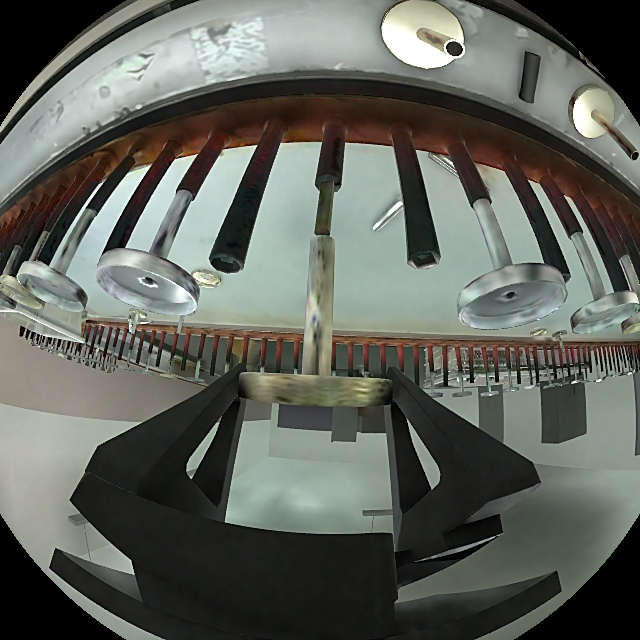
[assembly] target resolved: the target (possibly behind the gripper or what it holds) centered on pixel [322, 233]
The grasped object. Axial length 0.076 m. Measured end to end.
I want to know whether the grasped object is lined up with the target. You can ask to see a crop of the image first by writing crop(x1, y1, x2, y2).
crop(260, 200, 360, 300)
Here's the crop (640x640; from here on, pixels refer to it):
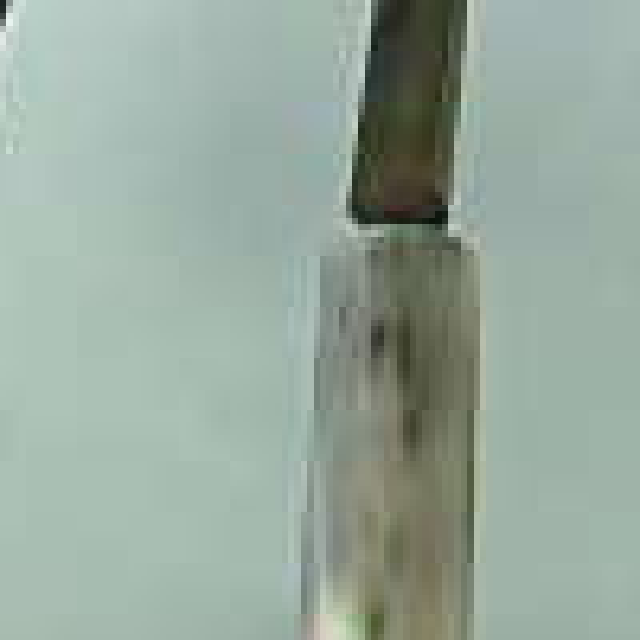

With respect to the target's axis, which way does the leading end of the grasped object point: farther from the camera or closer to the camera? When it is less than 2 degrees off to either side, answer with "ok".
Closer

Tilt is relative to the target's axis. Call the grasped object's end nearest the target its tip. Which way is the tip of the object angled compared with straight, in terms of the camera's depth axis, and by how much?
Toward the camera, 6°

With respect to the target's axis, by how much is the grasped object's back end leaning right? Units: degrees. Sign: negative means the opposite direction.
+1

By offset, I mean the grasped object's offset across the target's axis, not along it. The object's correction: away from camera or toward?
Toward the camera.

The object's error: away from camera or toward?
Away from the camera.
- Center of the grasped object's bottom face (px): (401, 266)
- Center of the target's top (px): (398, 215)
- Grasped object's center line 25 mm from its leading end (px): (387, 559)
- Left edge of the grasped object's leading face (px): (322, 262)
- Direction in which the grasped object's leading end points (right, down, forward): [0.05, -0.97, 0.25]
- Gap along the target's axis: 3.7 mm
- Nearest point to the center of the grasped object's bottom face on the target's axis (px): (395, 251)
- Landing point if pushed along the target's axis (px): (404, 230)
